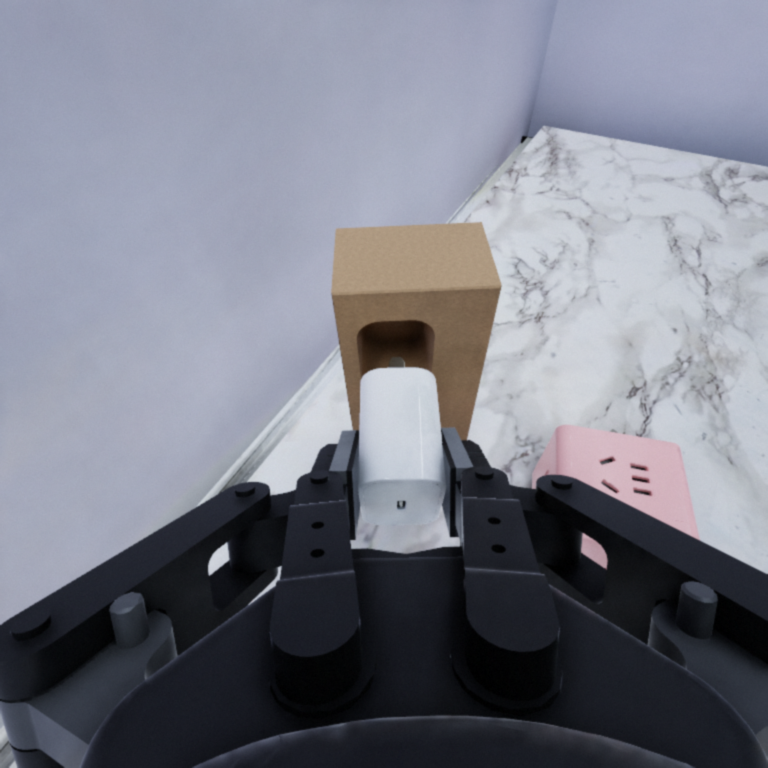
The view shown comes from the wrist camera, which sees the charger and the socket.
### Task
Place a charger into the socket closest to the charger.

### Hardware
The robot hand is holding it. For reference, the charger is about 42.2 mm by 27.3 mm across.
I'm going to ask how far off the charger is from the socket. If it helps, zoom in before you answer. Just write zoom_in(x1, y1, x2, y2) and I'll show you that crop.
zoom_in(250, 260, 560, 570)
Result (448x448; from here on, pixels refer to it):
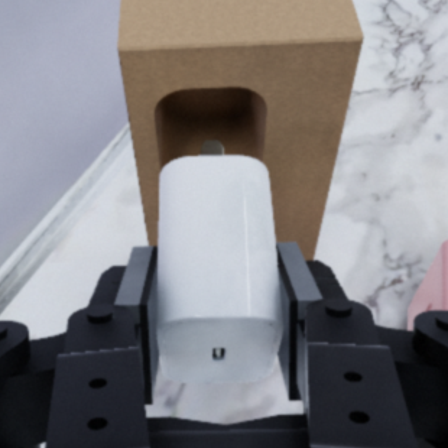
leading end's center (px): [211, 155]
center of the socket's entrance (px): [211, 146]
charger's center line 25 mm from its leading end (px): [214, 231]
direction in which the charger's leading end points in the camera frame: [-0.01, -0.81, 0.58]
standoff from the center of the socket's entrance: 6.2 mm
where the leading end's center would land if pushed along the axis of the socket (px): [210, 139]
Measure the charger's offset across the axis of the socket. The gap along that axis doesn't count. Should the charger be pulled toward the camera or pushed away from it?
pushed
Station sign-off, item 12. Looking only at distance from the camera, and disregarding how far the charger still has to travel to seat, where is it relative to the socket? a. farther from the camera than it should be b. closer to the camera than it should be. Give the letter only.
b
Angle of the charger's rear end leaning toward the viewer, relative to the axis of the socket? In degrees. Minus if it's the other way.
-3
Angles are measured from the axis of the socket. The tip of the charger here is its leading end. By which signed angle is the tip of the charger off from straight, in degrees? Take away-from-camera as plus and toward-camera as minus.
-3°
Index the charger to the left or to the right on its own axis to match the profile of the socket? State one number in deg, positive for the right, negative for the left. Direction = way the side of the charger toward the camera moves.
-1
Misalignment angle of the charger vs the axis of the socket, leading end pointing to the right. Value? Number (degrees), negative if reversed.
1
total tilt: 4°
